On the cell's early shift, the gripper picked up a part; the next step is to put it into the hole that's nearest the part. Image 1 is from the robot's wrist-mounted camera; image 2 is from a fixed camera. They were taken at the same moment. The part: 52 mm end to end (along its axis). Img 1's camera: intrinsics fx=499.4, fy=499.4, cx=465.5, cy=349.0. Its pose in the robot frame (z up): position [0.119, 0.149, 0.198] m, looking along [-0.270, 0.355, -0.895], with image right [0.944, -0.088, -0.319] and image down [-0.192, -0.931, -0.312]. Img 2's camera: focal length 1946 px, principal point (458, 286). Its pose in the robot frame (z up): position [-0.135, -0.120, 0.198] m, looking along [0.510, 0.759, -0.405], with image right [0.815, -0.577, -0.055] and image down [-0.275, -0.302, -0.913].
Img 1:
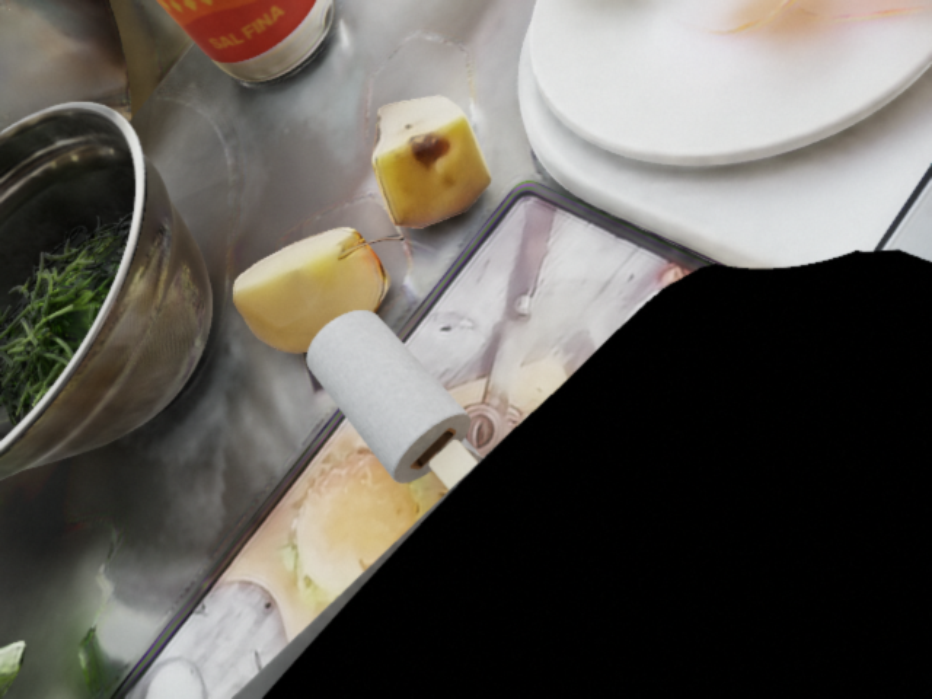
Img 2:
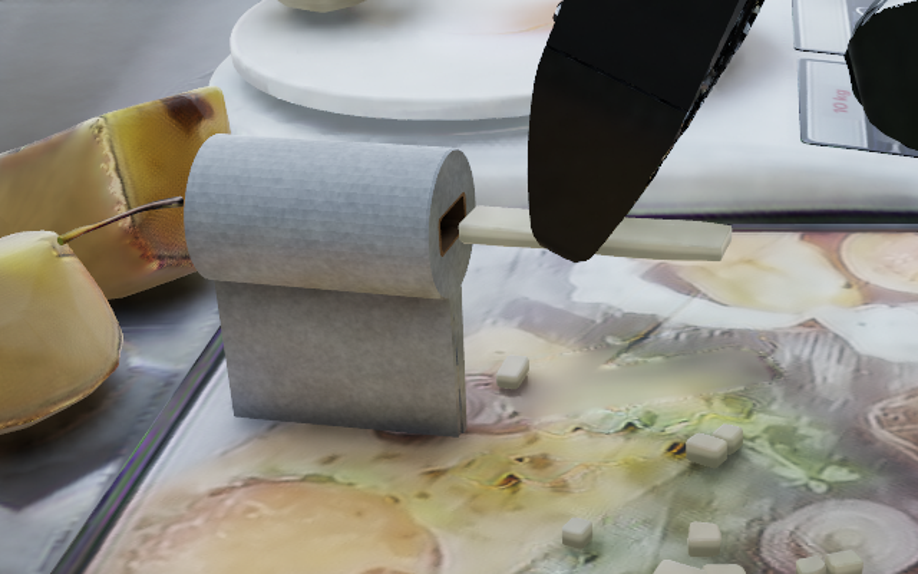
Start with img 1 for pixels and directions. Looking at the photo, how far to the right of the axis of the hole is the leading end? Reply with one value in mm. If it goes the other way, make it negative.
+1.6

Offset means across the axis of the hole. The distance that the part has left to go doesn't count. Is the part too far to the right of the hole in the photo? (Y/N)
Y
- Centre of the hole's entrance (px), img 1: (433, 449)
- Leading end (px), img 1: (442, 451)
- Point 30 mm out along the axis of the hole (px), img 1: (499, 526)
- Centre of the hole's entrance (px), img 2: (452, 224)
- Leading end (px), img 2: (466, 223)
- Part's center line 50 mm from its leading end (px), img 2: (716, 243)
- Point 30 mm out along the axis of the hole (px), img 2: (600, 234)
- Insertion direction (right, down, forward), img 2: [-0.95, -0.08, 0.30]
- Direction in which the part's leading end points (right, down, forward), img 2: [-0.95, -0.09, 0.31]
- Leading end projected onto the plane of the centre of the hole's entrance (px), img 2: (455, 222)
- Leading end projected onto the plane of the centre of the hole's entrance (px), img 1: (438, 445)

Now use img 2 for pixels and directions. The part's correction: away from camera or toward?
Toward the camera.

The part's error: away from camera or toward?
Away from the camera.
